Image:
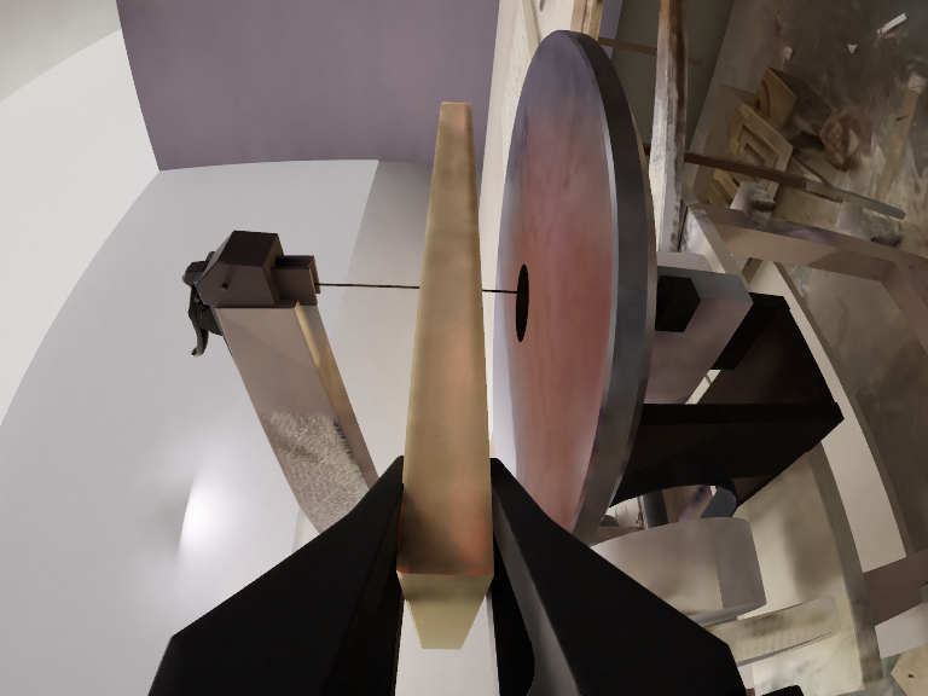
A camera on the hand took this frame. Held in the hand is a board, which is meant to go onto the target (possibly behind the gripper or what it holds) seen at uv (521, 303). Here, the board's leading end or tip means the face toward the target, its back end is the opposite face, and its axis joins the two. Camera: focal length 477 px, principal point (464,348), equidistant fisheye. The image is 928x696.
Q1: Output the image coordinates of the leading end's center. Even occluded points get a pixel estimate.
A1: (467,339)
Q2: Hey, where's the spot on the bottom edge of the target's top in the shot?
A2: (506,546)
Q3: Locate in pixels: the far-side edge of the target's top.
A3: (494,308)
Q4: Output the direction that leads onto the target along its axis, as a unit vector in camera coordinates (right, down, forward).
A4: [1.00, 0.04, 0.05]
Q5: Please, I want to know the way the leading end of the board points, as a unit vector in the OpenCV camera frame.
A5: [1.00, 0.03, 0.04]
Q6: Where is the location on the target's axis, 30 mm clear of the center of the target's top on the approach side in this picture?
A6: (456,300)
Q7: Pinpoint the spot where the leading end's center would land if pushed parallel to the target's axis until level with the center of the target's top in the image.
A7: (520,341)
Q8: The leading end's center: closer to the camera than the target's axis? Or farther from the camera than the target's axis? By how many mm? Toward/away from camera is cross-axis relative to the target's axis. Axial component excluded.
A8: Unclear from this view: probably between 6.0 mm closer and 8.0 mm farther. I'd look again from closer, or from another side.
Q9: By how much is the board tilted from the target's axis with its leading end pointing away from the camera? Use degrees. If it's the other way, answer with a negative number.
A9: 0
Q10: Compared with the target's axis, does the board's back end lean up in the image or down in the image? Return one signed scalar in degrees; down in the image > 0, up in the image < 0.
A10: 1
